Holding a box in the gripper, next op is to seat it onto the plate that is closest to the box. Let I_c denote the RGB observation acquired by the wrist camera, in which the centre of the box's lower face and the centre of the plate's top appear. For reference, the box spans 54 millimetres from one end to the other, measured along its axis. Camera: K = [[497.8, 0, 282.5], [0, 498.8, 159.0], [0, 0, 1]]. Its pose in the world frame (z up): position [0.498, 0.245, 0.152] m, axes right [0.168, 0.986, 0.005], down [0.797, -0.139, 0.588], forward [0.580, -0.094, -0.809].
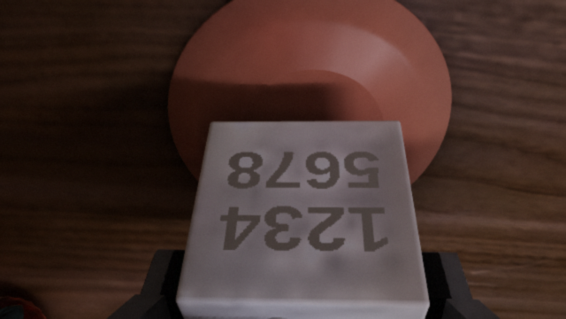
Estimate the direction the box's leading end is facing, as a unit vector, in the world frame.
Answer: [-0.21, 0.08, -0.97]
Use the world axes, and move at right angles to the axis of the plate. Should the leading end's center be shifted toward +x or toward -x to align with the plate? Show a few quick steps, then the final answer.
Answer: Move to the right ≈ 2.7 mm, along [0.07, 1.00, 0.00]
Move further from the camera ≈ -3.7 mm, along [1.00, -0.07, 0.00]
x: 2.7 × 0.07 + -3.7 × 1.0 = -3.5 mm
Final answer: -x
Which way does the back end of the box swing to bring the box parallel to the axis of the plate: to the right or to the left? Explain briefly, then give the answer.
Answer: Leading end at (305, 179)
30 mm back along its center line: (304, 265)
If it were straight, that would be at (310, 250)
The difference has a component of 7.5 px to the left
At about 3.71 px/mm, that's 7.5 / 3.71 = 2.0 mm
Its back end leans asin(2.0 / 30) = 4° that way, so its leading end points to the right
Final answer: Right
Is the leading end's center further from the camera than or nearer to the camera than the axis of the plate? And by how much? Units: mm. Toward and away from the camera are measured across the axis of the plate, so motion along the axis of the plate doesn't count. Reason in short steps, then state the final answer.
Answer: Leading end at (305, 179), plate at (310, 137)
Gap along the axis ≈ 18.3 mm
Pushed straight on, it lands at (303, 146)
Its miss has a component of 8.9 px further from the camera
Scale that way ≈ 2.43 px/mm
Offset = 8.9 / 2.43 = 3.7 mm
Final answer: 3.7 mm further
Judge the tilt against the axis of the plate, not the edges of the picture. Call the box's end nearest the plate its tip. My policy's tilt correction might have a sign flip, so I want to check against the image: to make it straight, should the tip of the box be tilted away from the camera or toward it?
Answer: The tip should be tilted away from the camera.
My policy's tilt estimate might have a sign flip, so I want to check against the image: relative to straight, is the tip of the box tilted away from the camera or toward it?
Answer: The tip is tilted toward the camera.
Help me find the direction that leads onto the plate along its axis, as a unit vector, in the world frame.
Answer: [0.00, 0.00, -1.00]
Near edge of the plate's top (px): (304, 59)
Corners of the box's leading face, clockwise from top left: (209, 120), (400, 118), (381, 227), (233, 226)
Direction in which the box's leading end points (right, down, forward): [0.04, -0.75, 0.66]
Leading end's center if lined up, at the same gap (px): (313, 169)
